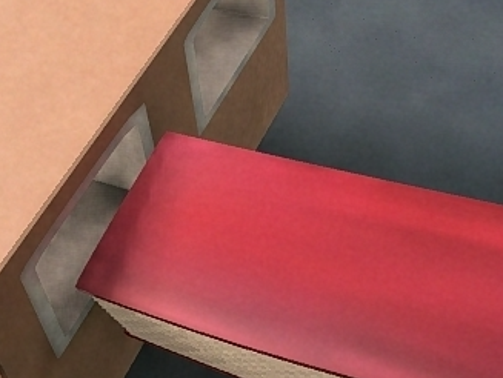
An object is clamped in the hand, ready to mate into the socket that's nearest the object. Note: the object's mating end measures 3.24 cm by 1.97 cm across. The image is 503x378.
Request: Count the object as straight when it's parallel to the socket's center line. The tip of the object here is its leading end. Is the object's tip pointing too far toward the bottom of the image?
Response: Yes
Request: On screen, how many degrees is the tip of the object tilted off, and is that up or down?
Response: 2°, down
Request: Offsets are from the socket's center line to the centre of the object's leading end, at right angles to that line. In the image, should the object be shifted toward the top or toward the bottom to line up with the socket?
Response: Toward the bottom
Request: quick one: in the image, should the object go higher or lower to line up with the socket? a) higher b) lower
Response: b
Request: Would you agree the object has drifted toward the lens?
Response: No
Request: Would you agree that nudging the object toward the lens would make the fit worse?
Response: No
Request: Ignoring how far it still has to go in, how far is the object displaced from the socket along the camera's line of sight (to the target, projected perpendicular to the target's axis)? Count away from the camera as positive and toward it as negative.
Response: +4.8 mm
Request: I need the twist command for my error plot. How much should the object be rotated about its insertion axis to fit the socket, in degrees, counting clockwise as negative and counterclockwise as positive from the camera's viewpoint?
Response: -12°
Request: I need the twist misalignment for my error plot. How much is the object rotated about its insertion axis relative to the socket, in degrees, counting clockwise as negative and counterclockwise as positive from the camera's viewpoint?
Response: 12°
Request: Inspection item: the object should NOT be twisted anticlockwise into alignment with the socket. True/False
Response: True
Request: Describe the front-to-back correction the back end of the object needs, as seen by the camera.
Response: Leaning away from the camera
